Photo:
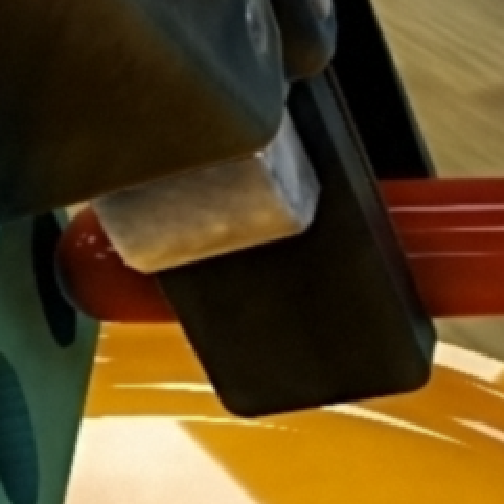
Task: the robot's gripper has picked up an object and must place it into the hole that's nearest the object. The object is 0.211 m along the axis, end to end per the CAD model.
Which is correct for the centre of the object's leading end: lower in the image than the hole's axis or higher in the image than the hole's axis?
Higher

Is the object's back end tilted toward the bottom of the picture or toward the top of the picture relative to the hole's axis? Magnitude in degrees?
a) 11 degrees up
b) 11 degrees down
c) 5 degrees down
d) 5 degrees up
b

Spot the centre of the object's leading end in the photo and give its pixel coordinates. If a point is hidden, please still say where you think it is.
(59, 258)

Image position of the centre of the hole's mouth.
(55, 276)

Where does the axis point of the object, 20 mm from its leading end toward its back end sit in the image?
(240, 252)

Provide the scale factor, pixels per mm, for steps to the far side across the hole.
2.0

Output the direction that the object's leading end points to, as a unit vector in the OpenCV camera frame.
[-0.92, -0.02, 0.38]

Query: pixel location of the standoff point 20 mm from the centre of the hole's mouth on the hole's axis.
(236, 233)

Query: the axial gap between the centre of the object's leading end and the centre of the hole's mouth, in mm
0.4

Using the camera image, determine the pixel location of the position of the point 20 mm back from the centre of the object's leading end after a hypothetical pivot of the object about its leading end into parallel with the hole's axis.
(238, 215)

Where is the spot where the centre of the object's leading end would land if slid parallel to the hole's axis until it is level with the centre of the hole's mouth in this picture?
(56, 259)

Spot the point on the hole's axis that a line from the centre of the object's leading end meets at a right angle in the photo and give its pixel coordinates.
(58, 275)
